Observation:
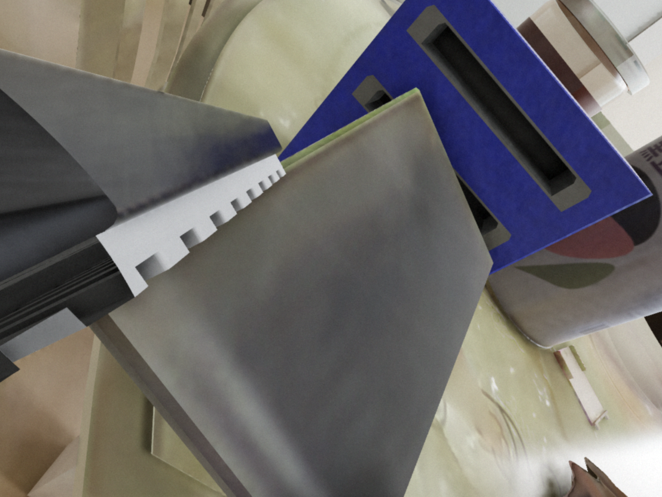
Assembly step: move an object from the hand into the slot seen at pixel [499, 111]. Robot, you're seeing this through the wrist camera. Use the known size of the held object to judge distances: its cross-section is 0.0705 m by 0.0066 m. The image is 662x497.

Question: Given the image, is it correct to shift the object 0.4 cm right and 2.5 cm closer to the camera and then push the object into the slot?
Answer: Not yet. Swing the object's back end 4 degrees right and 7 degrees closer to the camera, pivoting on its leading end. Roll it 18 degrees counterclockwise, as seen from its back end. Then make that move, and guide it straight in.
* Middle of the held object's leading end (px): (451, 183)
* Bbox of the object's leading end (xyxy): [402, 85, 495, 265]
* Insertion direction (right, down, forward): [0.41, -0.41, 0.81]
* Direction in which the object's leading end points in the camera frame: [0.51, -0.47, 0.72]
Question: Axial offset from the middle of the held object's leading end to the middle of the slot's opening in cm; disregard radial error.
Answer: Unclear when looking along the axis: probably 1.3 to 2.8 cm. A look from the side would help.
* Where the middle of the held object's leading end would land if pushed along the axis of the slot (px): (460, 167)
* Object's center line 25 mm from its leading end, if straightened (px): (435, 212)
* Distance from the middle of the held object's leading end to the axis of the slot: 2.5 cm
